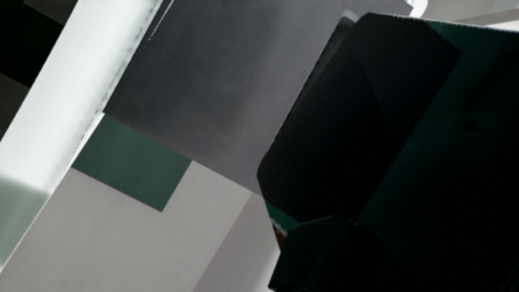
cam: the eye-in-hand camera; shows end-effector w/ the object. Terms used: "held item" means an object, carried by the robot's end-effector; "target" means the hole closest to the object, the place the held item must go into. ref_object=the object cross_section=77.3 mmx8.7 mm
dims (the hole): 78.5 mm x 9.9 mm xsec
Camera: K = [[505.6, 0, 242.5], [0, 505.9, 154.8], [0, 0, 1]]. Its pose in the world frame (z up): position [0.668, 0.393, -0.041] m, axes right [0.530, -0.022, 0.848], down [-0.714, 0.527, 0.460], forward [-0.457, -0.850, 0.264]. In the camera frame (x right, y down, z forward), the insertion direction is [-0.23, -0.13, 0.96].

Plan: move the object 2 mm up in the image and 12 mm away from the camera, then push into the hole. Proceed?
Not yet. Tilt the object's back end 11 degrees up in the image and 8 degrees away from the camera, pivoting on its leading end. Then make that move, and guide it straight in.

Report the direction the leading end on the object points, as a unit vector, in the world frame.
[-0.26, -0.97, 0.03]

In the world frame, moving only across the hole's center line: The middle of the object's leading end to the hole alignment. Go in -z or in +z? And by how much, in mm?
+z, 9 mm

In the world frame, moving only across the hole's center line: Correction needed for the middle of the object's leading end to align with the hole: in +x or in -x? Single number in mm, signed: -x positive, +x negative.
-7
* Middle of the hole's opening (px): (311, 92)
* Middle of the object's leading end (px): (314, 98)
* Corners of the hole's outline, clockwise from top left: (342, 14), (359, 25), (279, 170), (262, 161)
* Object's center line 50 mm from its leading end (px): (350, 132)
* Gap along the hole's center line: 35 mm
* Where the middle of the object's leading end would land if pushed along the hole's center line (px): (287, 97)
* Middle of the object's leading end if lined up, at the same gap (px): (341, 93)
